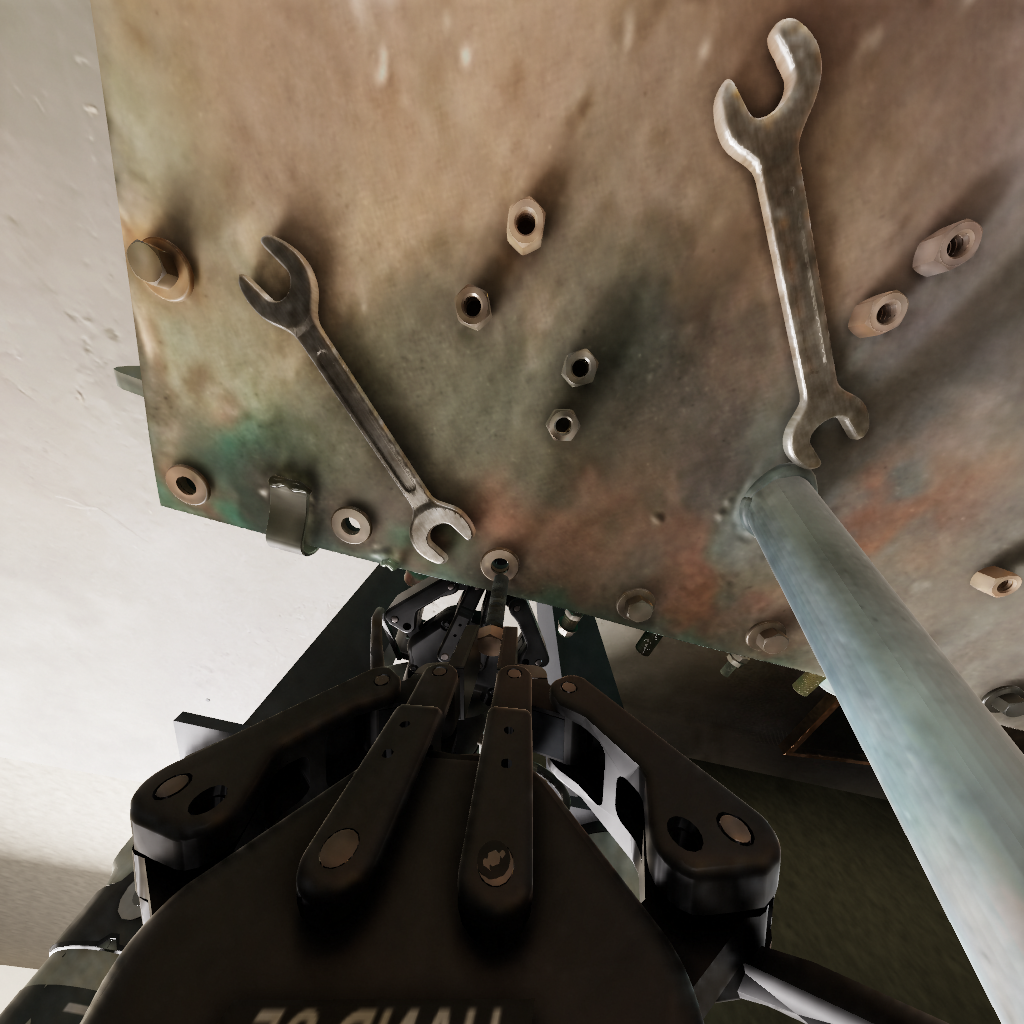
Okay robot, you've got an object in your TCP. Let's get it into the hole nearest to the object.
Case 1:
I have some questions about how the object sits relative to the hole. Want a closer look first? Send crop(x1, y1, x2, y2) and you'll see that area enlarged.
crop(460, 530, 560, 630)
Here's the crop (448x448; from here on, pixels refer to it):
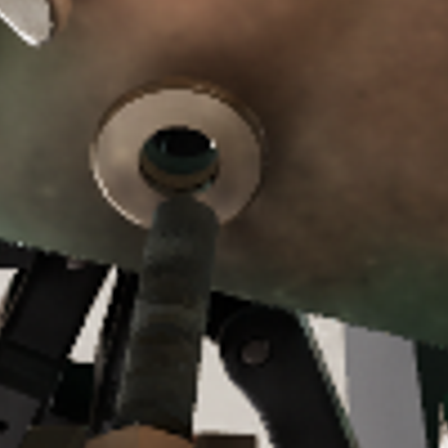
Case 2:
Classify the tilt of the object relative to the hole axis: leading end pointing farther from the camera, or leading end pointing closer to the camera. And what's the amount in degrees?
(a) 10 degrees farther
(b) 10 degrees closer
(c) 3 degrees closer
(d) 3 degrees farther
b
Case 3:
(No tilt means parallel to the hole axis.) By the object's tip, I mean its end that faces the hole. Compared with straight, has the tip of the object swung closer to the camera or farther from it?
closer
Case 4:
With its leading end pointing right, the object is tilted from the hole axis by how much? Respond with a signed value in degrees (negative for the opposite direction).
1
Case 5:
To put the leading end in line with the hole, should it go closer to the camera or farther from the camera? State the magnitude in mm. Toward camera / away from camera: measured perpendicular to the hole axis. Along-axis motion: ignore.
7 mm closer
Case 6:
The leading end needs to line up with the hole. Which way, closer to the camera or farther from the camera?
Closer
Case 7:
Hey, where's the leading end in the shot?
(185, 218)
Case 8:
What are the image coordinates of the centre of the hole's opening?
(179, 162)
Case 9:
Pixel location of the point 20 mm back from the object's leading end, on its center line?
(167, 331)
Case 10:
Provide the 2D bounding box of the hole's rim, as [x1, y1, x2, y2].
[137, 125, 220, 197]
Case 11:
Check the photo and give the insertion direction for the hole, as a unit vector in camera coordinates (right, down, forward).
[0.04, -0.36, 0.93]
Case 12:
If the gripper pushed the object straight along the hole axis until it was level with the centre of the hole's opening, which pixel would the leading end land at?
(187, 206)
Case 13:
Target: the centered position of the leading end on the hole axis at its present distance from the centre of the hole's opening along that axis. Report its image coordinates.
(177, 173)
